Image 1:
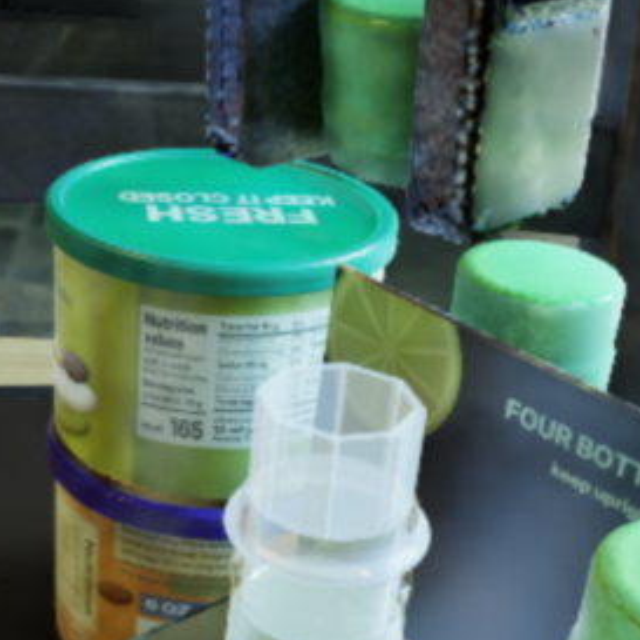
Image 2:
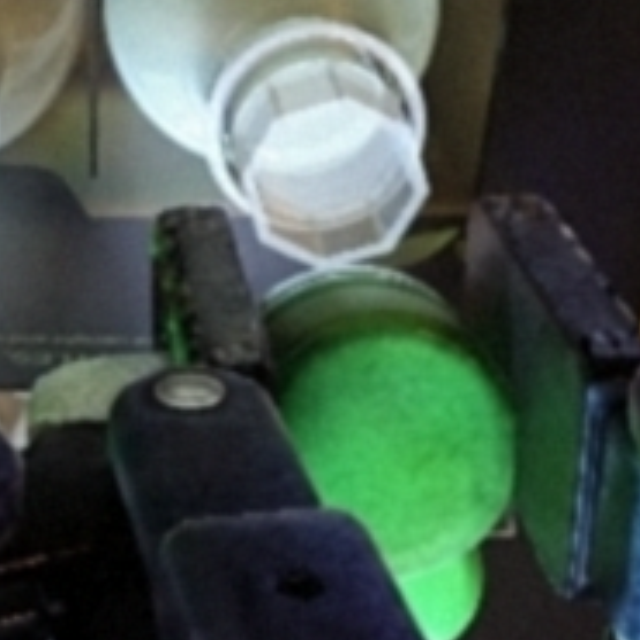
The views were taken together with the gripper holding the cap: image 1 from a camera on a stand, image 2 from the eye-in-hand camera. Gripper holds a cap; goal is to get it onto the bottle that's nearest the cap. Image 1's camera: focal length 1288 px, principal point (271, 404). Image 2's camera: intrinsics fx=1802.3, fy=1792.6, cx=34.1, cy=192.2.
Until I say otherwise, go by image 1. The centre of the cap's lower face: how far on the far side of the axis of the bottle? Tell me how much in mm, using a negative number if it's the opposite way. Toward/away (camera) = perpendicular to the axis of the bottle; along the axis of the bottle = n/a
5.3
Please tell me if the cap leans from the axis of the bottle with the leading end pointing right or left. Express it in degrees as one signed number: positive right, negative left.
9
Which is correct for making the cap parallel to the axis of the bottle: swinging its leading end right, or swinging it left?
left
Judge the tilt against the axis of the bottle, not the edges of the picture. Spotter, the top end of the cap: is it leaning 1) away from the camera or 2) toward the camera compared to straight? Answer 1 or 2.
2
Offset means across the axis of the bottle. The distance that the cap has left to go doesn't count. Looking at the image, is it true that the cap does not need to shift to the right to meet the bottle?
Yes
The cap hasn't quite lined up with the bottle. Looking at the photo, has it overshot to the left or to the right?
It has overshot to the right.
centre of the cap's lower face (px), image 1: (439, 137)
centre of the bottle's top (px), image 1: (340, 400)
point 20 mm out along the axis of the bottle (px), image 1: (358, 245)
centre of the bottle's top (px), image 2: (334, 184)
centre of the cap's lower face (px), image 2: (347, 394)
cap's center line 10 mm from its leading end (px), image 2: (366, 426)
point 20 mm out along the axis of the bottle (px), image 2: (361, 259)
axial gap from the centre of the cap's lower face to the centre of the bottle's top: 31.9 mm
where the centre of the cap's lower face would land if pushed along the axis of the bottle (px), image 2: (307, 257)
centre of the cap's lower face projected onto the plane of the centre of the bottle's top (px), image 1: (404, 388)
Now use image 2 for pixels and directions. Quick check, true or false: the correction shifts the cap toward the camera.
True
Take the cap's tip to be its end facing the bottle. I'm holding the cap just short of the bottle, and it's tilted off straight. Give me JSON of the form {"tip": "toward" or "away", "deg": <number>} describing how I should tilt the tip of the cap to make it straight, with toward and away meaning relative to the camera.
{"tip": "toward", "deg": 11}
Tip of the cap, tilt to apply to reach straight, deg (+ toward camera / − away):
11°
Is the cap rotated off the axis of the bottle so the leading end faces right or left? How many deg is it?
5° left
